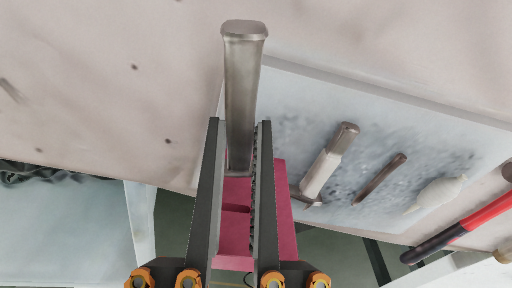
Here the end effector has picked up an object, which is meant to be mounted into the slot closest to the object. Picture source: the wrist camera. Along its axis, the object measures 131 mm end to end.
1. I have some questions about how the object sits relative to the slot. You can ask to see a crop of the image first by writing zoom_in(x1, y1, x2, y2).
zoom_in(150, 40, 330, 220)
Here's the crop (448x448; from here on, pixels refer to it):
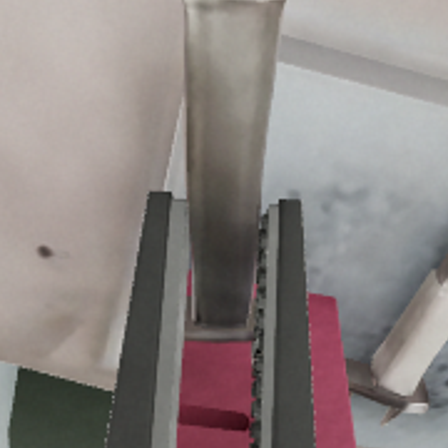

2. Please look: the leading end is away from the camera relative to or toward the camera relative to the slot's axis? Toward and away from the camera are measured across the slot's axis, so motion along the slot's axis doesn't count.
away

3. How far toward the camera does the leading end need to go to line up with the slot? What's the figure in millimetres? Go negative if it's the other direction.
9

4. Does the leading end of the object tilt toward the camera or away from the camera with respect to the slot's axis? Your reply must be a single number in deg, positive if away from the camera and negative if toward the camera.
14

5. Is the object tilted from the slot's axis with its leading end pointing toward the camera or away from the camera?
away
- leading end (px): (215, 366)
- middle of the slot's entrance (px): (203, 417)
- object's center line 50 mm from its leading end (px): (217, 277)
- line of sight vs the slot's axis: 33°
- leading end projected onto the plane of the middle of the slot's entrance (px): (205, 393)
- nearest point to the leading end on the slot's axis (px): (214, 391)
